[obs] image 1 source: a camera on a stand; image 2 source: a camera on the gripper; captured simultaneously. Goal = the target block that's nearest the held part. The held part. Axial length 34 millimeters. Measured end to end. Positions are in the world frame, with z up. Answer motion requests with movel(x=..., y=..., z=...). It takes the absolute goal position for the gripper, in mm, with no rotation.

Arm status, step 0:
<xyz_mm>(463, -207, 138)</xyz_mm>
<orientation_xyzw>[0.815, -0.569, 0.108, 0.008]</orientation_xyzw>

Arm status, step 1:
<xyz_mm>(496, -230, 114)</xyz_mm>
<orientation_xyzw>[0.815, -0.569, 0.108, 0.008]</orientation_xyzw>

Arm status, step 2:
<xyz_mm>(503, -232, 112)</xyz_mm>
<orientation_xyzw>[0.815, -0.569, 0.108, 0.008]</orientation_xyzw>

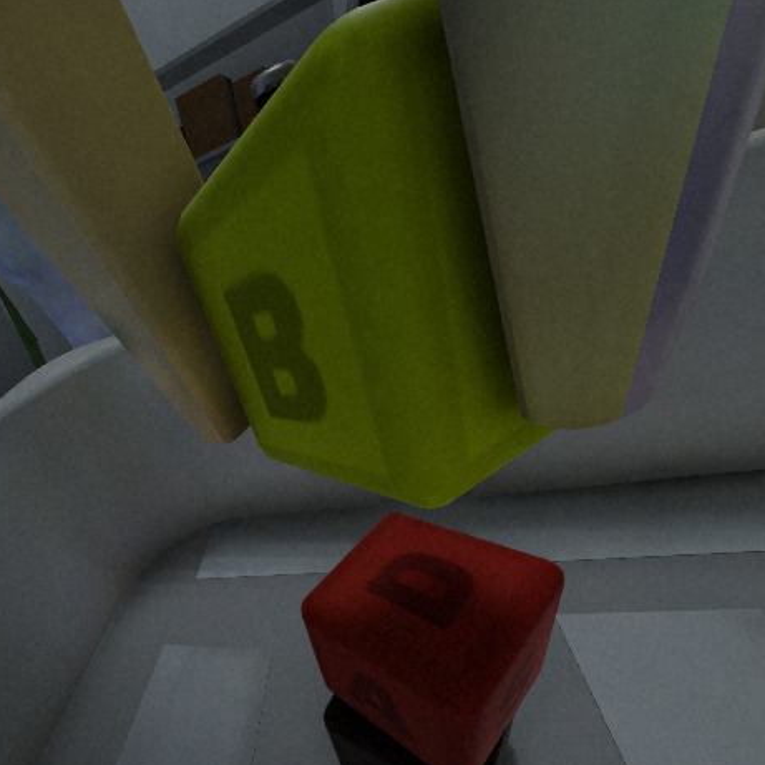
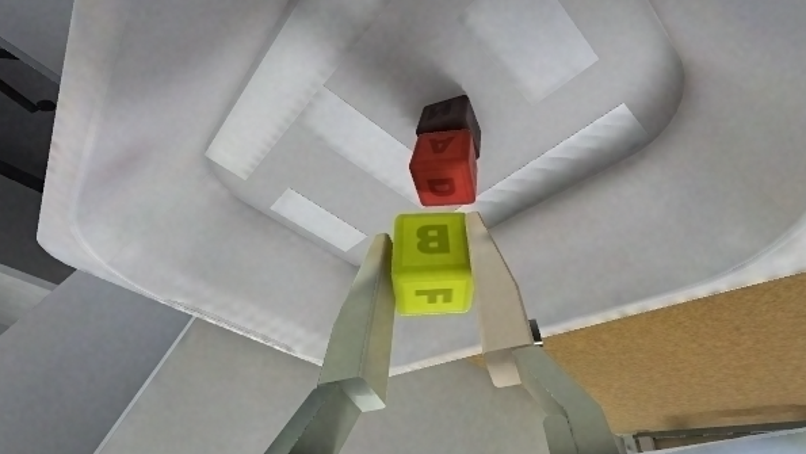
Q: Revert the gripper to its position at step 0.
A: movel(x=463, y=-207, z=138)

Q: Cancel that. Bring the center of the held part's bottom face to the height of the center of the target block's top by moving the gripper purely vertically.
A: movel(x=503, y=-232, z=79)

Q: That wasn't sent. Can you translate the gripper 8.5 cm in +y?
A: movel(x=503, y=-147, z=112)
